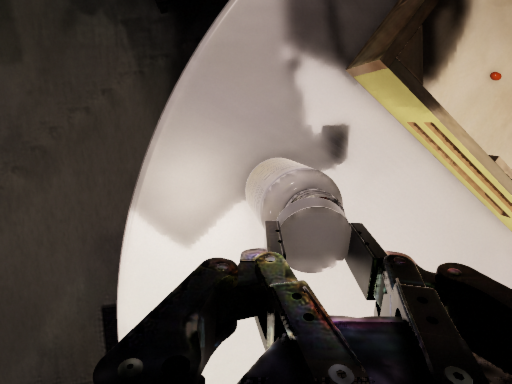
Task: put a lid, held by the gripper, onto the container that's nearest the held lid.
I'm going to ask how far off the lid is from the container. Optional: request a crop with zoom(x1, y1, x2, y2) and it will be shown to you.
zoom(230, 150, 380, 300)
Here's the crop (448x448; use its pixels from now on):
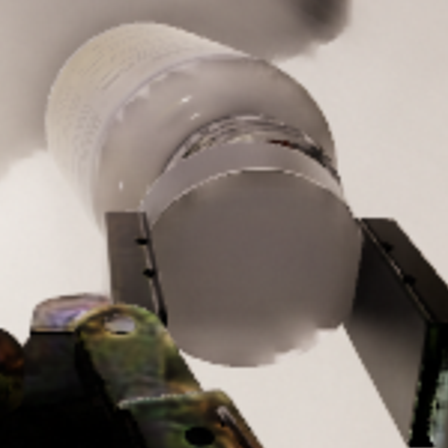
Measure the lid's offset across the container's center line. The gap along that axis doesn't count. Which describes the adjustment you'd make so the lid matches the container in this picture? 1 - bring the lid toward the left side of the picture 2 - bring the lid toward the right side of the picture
2
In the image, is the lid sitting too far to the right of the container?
No
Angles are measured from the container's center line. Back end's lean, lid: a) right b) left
b
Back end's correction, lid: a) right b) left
a
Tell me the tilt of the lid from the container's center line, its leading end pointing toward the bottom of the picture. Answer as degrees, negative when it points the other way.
-9.8
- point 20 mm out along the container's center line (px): [306, 257]
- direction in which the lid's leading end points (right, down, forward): [-0.01, -0.39, 0.92]
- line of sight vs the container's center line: 28.8°
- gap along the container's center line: 10 mm
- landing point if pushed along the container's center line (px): [221, 222]
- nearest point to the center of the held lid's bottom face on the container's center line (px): [283, 238]
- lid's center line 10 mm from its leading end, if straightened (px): [261, 260]
